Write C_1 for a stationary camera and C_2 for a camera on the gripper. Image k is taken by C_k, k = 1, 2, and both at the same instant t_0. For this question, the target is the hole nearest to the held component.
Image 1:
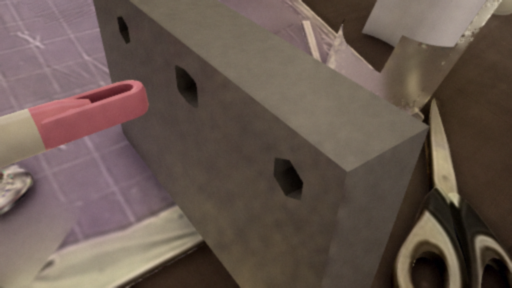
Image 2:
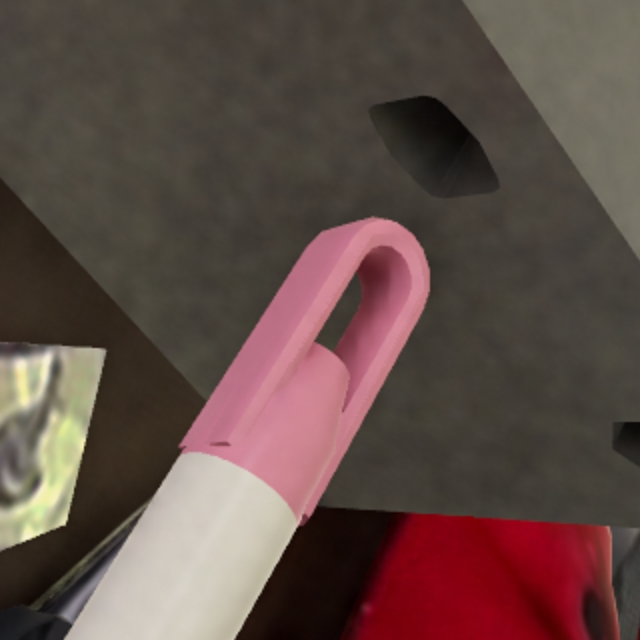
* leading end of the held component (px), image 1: [145, 93]
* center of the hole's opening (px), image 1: [186, 86]
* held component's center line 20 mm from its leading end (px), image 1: [82, 114]
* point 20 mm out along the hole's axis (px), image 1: [130, 105]
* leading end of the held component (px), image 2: [389, 236]
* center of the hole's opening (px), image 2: [433, 148]
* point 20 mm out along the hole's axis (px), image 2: [353, 282]
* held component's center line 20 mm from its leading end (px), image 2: [300, 385]
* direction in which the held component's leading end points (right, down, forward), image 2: [0.45, -0.71, 0.54]
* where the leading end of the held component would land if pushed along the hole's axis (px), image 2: [445, 142]
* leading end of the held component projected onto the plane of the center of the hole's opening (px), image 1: [185, 80]
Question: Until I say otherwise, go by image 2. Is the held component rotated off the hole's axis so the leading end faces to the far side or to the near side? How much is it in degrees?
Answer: 0°
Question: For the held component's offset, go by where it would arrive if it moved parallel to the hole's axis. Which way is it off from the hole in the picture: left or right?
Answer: Right
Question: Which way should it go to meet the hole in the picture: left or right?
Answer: Left
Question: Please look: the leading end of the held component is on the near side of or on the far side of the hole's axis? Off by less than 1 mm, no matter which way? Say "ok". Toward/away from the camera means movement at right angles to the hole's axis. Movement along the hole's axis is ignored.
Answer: near side
